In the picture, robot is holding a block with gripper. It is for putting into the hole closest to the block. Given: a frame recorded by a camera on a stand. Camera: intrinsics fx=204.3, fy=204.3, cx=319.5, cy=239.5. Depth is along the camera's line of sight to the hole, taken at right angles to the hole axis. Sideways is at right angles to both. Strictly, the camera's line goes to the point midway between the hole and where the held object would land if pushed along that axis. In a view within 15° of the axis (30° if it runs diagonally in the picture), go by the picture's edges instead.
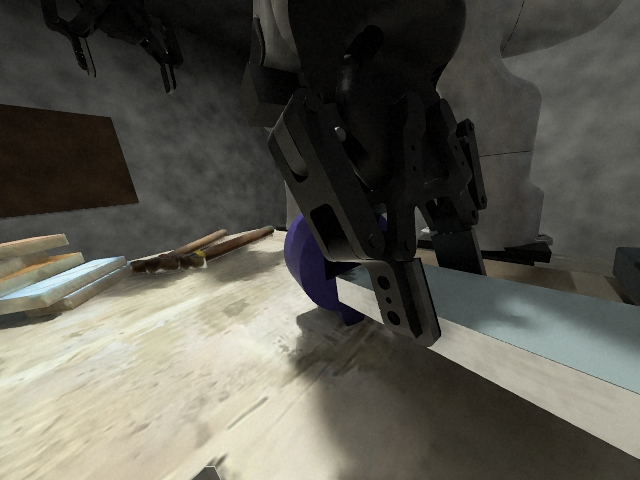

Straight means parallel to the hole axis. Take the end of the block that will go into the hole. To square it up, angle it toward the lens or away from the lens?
Away from the lens
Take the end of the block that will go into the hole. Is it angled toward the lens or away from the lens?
Toward the lens
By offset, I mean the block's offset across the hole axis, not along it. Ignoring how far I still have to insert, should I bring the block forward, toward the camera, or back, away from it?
I should bring it back.
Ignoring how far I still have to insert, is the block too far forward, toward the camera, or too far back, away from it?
It's too far forward.
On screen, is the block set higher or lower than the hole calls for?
lower
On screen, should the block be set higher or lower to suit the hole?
higher
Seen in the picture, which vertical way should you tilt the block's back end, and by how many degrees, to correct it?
Down, 10°
